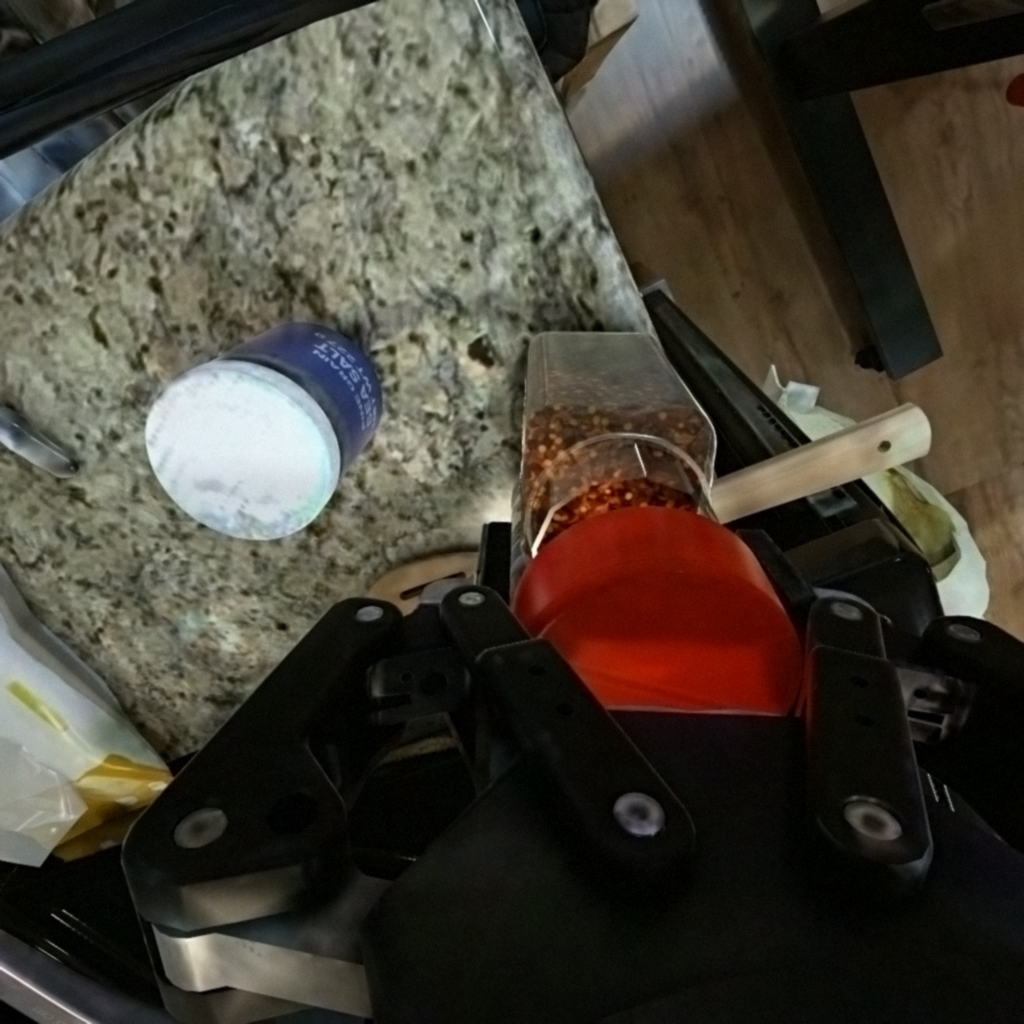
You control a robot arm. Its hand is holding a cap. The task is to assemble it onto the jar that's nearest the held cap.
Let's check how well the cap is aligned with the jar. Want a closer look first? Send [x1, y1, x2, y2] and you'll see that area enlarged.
[350, 390, 780, 820]
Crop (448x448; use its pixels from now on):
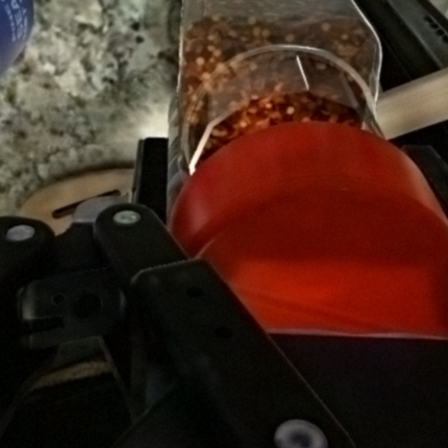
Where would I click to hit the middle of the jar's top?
[288, 176]
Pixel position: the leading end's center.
[299, 237]
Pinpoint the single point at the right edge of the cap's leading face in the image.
[435, 211]
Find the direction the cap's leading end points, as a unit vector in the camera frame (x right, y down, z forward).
[0.03, -0.47, 0.88]
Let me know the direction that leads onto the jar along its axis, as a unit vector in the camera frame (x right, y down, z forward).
[0.04, -0.48, 0.88]
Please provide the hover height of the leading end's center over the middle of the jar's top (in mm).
28.3 mm
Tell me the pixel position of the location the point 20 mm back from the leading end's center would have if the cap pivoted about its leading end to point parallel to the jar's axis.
[314, 304]
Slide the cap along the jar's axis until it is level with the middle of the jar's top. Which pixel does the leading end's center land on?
[284, 167]
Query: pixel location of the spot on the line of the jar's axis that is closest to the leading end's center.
[304, 247]
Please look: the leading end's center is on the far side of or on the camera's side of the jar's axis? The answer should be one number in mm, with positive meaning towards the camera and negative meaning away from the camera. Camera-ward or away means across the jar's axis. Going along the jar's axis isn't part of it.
2.9
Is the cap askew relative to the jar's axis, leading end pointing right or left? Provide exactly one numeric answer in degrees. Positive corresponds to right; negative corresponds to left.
0
